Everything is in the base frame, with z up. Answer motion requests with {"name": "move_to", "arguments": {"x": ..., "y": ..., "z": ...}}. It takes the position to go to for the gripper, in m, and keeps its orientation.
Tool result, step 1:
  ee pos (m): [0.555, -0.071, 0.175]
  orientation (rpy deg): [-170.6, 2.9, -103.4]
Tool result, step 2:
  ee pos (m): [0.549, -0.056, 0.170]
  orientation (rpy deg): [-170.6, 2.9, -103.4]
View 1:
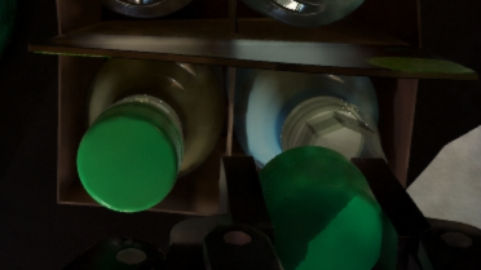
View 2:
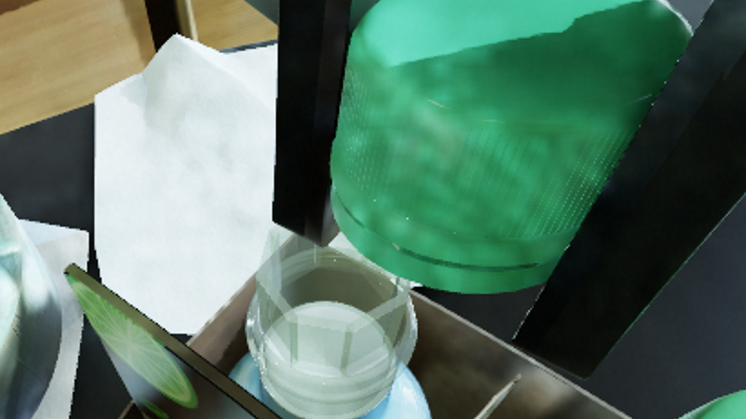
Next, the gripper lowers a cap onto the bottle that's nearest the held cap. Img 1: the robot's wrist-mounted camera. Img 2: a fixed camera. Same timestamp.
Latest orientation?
[-170.6, 2.9, -103.4]

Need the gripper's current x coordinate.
0.549 m
